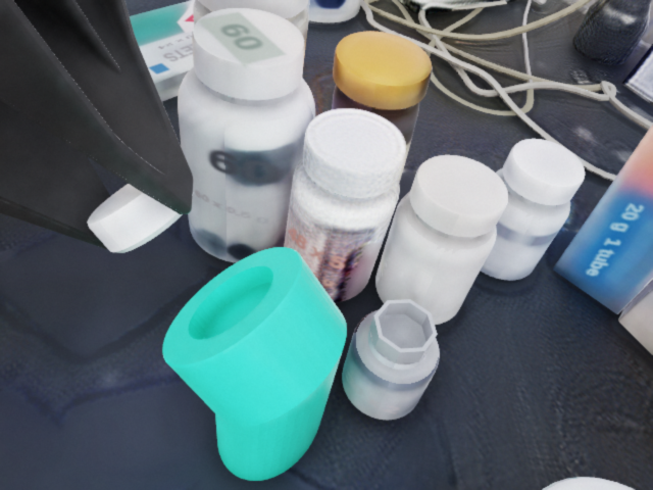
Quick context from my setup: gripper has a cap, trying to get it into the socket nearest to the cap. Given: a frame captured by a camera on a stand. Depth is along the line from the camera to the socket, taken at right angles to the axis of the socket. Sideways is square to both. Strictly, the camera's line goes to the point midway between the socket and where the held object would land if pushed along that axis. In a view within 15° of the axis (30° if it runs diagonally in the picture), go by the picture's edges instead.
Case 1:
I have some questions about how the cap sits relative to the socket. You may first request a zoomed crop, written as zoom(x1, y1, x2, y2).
zoom(30, 160, 300, 430)
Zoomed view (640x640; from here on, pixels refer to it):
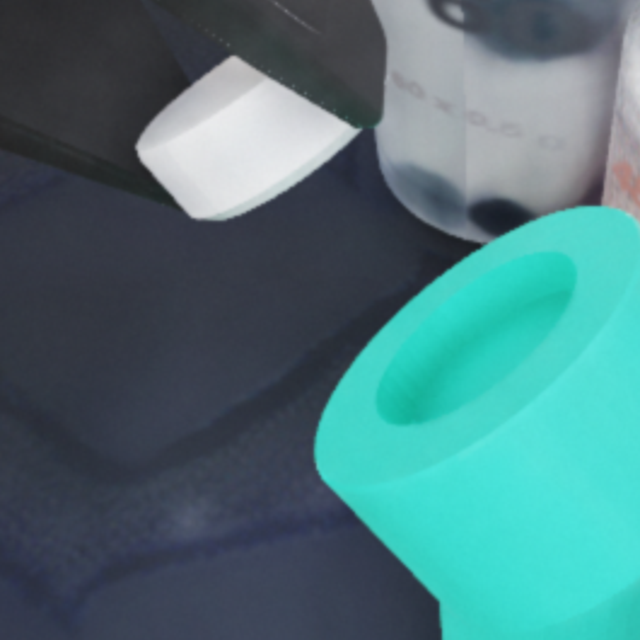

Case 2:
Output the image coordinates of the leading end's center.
[297, 151]

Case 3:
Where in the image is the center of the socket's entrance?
[475, 333]

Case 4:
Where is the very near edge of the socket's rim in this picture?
[509, 373]

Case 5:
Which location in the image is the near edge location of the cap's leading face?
[314, 174]

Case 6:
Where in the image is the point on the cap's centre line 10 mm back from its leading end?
[241, 82]

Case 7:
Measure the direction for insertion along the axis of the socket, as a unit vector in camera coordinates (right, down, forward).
[0.51, 0.75, 0.41]

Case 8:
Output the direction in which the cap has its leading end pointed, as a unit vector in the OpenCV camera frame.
[0.50, 0.76, 0.42]

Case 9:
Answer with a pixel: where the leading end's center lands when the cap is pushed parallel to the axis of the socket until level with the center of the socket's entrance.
[451, 335]

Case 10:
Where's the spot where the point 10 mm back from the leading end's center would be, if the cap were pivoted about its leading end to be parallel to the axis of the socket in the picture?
[240, 82]

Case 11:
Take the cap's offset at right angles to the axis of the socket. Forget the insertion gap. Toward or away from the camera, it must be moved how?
Toward the camera

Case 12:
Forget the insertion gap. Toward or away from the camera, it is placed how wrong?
Too far away from the camera
